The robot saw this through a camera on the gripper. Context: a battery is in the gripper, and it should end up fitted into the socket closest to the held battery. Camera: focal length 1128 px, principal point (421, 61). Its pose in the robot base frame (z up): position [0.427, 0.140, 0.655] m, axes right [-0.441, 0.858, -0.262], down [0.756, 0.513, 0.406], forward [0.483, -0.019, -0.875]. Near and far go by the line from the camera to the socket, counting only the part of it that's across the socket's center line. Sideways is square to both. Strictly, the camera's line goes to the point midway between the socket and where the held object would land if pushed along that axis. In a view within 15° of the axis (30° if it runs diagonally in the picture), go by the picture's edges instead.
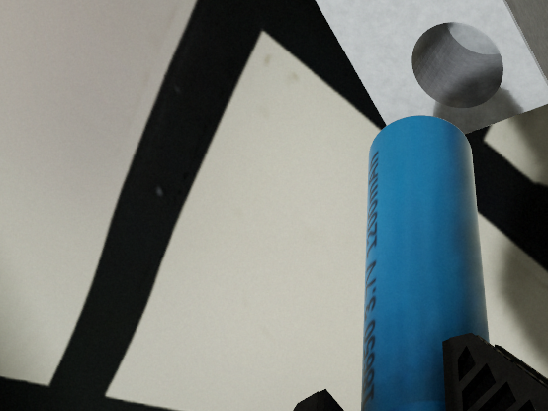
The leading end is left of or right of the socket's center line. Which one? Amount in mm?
Right, 2.2 mm
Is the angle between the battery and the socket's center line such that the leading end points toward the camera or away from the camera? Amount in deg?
Toward, 1°
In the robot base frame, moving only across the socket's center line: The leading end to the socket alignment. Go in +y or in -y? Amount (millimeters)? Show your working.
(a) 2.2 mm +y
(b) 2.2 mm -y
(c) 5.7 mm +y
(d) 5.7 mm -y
Move right ≈ -2.2 mm, along [-0.03, 1.00, 0.00]
Move away from the camera ≈ -0.2 mm, along [1.00, 0.03, 0.00]
y: -2.2 × 1.0 + -0.2 × 0.03 = -2.2 mm
So: b
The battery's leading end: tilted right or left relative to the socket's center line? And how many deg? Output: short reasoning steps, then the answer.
Leading end at (420, 154)
50 mm back along its center line: (427, 376)
If it were straight, that would be at (325, 327)
The difference has a component of 113.5 px right
At about 7.17 px/mm, that's 113.5 / 7.17 = 15.8 mm
Its back end leans asin(15.8 / 50) = 18° that way, so its leading end points left
So: Left, 18°
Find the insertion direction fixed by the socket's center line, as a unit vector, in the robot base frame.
[0.00, 0.00, -1.00]
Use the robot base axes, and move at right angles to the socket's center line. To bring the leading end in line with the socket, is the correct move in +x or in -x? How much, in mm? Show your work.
Move right ≈ -2.2 mm, along [-0.03, 1.00, 0.00]
Move away from the camera ≈ -0.2 mm, along [1.00, 0.03, 0.00]
x: -2.2 × -0.03 + -0.2 × 1.0 = -0.1 mm
So: -x, 0.1 mm
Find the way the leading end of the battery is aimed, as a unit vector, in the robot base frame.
[-0.01, -0.32, -0.95]
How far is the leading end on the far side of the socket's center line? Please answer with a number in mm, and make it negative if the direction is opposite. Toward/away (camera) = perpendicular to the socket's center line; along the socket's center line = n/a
+0.2
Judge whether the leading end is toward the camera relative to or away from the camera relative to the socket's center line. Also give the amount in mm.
Away, 0.2 mm
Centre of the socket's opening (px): (457, 65)
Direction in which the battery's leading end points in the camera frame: [-0.02, -0.55, 0.83]
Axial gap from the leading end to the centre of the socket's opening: 35.5 mm
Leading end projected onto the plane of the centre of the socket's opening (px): (465, 71)
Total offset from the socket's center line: 2.2 mm
